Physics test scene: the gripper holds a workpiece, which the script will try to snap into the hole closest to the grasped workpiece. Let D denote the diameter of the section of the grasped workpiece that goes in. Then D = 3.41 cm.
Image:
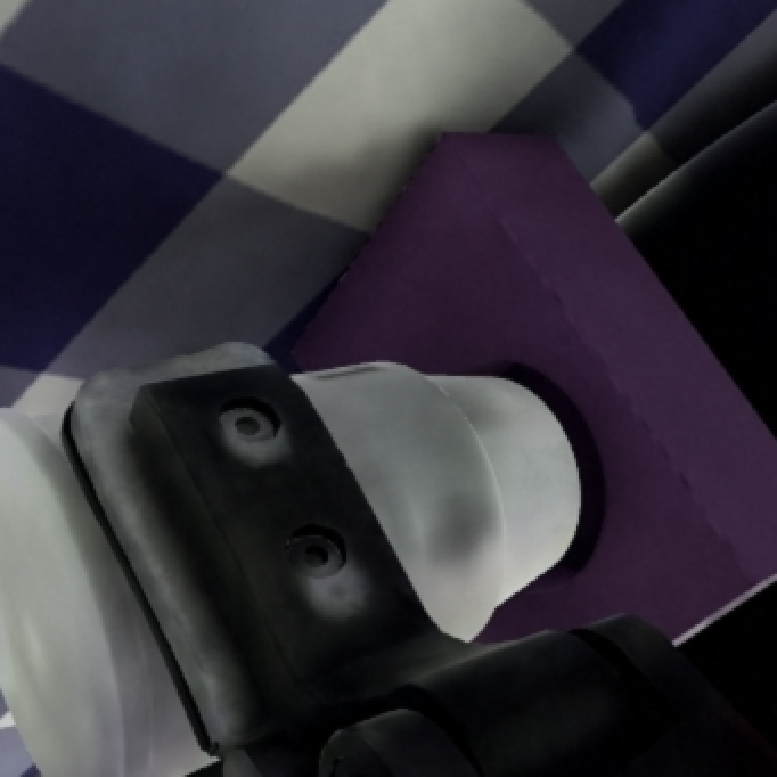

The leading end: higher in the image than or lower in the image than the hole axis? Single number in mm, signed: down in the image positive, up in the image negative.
-0.3
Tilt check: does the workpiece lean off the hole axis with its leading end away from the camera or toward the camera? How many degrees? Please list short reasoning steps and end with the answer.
Leading end at (516, 473)
50 mm back along its center line: (204, 569)
If it were straight, that would be at (234, 561)
The difference has a component of 35.2 px away from the camera
At about 4.79 px/mm, that's 35.2 / 4.79 = 7.3 mm
Its back end leans asin(7.3 / 50) = 8° that way, so its leading end points toward the camera
=> Toward, 8°
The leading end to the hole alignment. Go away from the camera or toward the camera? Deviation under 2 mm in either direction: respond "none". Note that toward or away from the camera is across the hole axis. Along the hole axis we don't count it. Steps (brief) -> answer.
Leading end at (516, 473), hole at (505, 479)
Gap along the axis ≈ 8.6 mm
Pushed straight in, it lands at (553, 462)
Its miss has a component of 50.3 px toward the camera
Scale that way ≈ 4.94 px/mm
Offset = 50.3 / 4.94 = 10.2 mm
=> Away
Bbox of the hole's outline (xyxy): [419, 359, 605, 595]
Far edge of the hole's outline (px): (426, 503)
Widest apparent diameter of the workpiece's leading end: 194 px
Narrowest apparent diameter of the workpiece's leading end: 125 px
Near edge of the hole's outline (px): (598, 450)
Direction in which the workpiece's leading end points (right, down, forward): [0.77, -0.23, 0.60]
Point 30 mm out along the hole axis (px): (366, 522)
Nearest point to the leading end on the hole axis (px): (469, 490)
